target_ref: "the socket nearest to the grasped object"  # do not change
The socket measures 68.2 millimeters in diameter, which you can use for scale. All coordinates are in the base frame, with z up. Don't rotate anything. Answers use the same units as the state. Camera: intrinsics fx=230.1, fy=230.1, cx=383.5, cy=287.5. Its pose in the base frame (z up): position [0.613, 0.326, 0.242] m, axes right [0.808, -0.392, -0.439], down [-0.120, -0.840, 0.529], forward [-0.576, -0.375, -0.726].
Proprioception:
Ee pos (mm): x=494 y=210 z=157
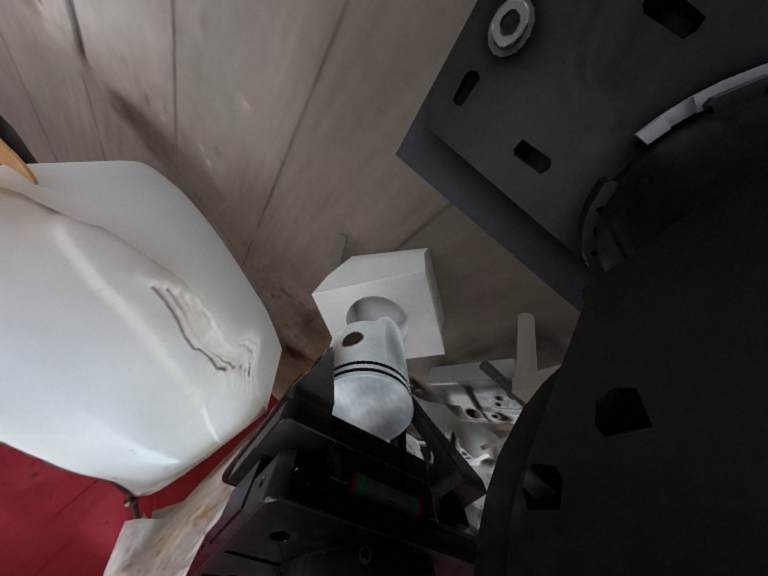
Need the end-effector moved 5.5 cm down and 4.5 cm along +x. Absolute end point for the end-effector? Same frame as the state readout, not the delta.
x=539 y=210 z=102
